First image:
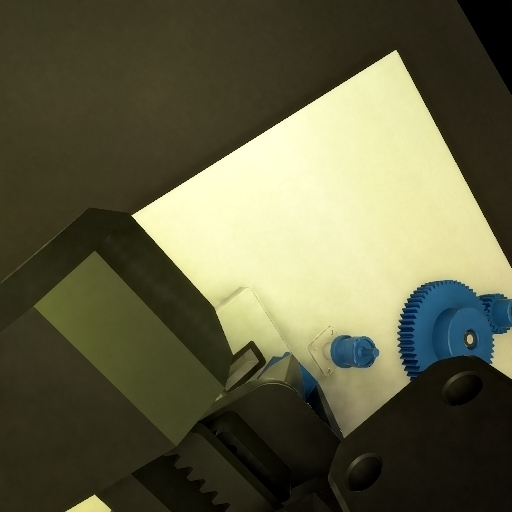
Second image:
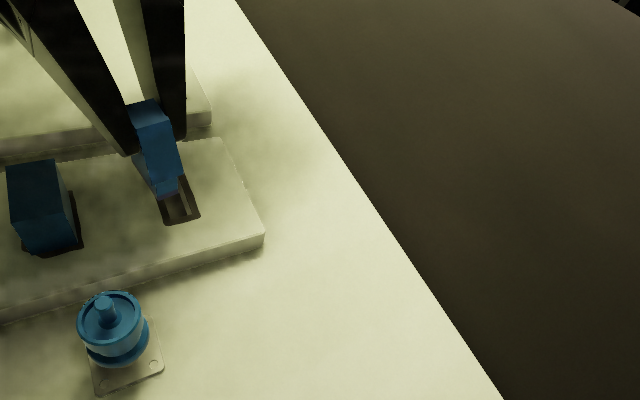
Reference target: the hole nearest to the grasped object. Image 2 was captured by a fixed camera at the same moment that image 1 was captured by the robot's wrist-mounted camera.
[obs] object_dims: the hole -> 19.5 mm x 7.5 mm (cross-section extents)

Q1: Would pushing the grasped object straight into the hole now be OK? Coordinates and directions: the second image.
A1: Not yet. Turn the grasped object 12° clockwise, as seen from its back end. Move the grasped object 5.3 mm right and 2.4 mm to the far side. Then push it straight in.
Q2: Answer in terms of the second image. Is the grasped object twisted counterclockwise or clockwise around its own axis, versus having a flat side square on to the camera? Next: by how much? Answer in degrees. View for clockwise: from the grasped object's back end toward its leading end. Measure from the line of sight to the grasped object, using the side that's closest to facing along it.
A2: Counterclockwise, 19°
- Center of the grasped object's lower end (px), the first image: (265, 379)
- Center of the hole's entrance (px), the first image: (239, 369)
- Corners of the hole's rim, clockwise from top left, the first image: (217, 377), (251, 347), (260, 361), (227, 392)
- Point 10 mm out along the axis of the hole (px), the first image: (251, 370)
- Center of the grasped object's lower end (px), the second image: (154, 177)
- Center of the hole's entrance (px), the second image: (174, 195)
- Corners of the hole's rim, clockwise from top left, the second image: (155, 177), (177, 173), (193, 213), (170, 219)
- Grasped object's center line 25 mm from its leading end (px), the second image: (145, 115)
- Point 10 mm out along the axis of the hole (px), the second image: (172, 176)
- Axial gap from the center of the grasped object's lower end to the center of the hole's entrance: 13.0 mm
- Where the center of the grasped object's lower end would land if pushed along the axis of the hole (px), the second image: (158, 202)
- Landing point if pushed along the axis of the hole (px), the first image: (249, 377)
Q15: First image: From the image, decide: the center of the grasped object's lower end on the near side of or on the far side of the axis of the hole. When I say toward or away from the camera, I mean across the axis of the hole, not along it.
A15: Far side
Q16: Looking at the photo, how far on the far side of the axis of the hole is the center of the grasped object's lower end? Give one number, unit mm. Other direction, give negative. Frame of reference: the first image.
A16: 5.0
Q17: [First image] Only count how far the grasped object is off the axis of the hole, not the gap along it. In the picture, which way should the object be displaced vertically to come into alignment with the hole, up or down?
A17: Up
